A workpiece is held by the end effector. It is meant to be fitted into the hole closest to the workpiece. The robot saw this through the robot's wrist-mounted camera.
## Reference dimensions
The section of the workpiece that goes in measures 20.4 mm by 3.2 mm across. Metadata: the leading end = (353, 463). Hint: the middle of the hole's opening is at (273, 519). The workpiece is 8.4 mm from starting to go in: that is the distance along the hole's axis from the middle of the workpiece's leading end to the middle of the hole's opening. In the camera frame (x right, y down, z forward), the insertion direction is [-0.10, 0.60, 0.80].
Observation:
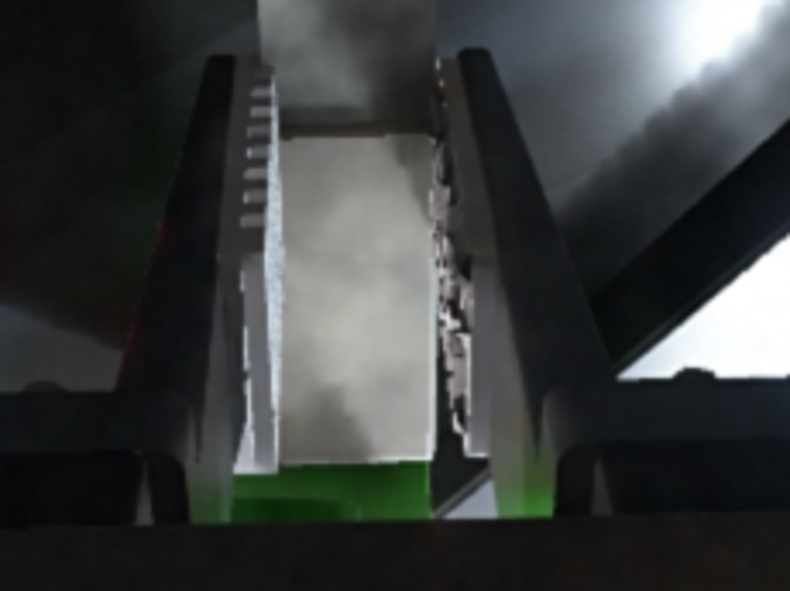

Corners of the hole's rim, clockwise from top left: (185, 495), (361, 501), (363, 543), (183, 538)
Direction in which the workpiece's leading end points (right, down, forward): [0.01, 0.83, 0.55]
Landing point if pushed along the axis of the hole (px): (344, 490)
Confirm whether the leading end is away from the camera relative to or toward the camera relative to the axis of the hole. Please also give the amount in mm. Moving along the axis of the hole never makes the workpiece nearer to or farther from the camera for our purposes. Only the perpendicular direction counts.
Away, 6.4 mm
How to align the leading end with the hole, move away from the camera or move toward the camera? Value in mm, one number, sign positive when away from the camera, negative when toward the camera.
-6.4
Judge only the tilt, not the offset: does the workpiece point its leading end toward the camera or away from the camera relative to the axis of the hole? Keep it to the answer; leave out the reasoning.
Toward
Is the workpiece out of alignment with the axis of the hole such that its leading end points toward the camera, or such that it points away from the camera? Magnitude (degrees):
Toward, 18°
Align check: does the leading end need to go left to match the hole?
Yes
